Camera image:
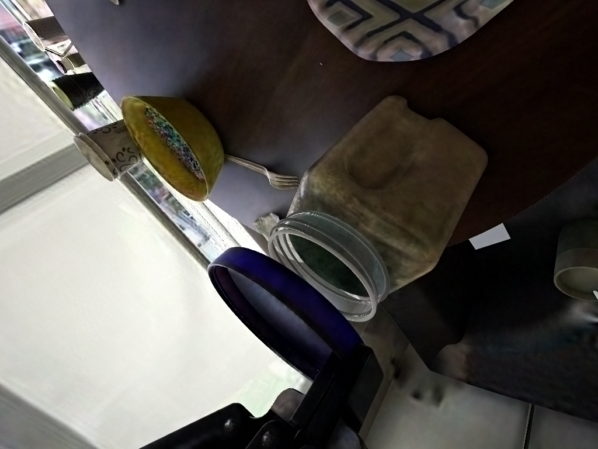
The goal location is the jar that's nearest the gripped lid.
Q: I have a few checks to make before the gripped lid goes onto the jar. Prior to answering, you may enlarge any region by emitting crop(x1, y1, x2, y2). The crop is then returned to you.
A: crop(180, 120, 460, 400)
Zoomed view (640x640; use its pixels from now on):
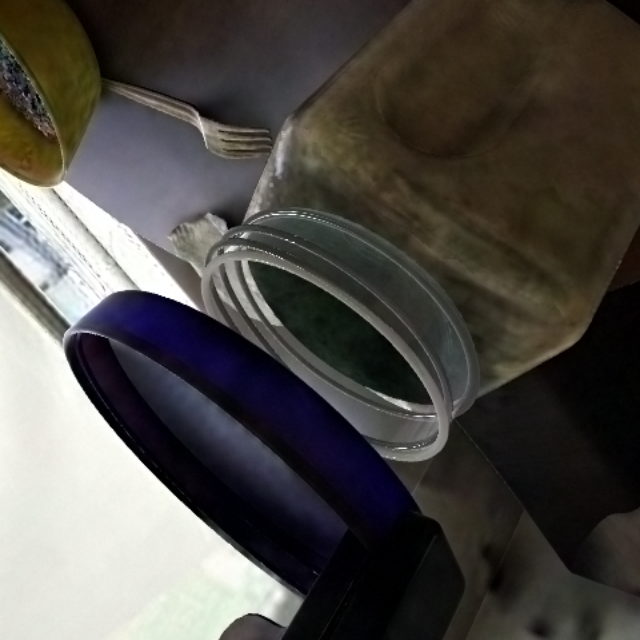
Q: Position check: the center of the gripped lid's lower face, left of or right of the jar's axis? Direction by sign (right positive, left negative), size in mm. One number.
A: 0.3
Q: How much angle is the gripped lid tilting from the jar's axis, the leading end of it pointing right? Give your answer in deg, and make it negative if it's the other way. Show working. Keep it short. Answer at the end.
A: Leading end at (254, 442)
10 mm back along its center line: (228, 476)
If it were straight, that would be at (228, 477)
The difference has a component of 0.8 px left
At about 4.38 px/mm, that's 0.8 / 4.38 = 0.2 mm
Its tail end leans asin(0.2 / 10) = 1° that way, so its leading end points right
Answer: 1
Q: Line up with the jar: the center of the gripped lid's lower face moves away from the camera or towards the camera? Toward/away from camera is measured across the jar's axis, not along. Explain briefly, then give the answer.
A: Leading end at (254, 442), jar at (311, 365)
Gap along the axis ≈ 33.2 mm
Pushed straight on, it lands at (329, 342)
Its miss has a component of 28.5 px towards the camera
Scale that way ≈ 1.52 px/mm
Offset = 28.5 / 1.52 = 18.8 mm
Answer: away
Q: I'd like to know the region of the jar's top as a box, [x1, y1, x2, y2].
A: [199, 255, 447, 462]
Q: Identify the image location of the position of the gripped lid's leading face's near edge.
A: (304, 377)
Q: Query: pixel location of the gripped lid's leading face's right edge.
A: (426, 590)
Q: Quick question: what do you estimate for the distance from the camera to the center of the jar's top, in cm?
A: 19.1 cm
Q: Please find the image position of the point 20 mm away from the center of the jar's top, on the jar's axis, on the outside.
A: (271, 418)
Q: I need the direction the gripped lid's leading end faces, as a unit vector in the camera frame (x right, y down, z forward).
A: [0.60, -0.63, 0.50]
